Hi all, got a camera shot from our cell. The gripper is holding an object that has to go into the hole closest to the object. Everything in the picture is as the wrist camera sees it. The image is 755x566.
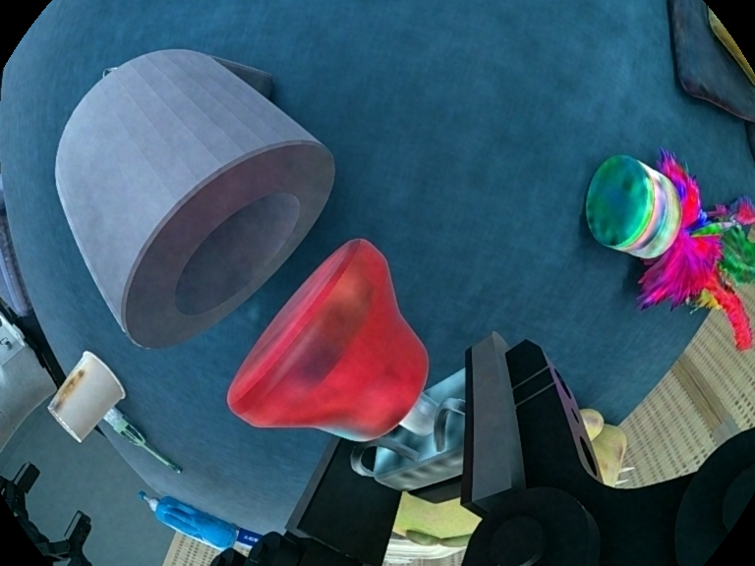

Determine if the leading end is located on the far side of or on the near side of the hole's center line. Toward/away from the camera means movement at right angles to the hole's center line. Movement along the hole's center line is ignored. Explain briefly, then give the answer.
Leading end at (286,314), hole at (240,258)
Gap along the axis ≈ 20.7 mm
Pushed straight in, it lands at (216,238)
Its miss has a component of 30.3 px to the near side
Scale that way ≈ 1.81 px/mm
Offset = 30.3 / 1.81 = 16.7 mm
Answer: near side

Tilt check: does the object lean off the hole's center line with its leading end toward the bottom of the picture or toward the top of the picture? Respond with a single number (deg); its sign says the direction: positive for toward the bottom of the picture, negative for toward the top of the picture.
6

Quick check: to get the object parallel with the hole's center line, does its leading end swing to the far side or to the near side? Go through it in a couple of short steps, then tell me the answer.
If it were straight, the object would be seen about 82° from end-on
It's seen about 96° from end-on
Its back end leans 96 - 82 = 14° to the far side, so its leading end points to the near side
Answer: far side
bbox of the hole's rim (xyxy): [174, 192, 299, 315]
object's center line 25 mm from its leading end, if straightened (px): (384,407)
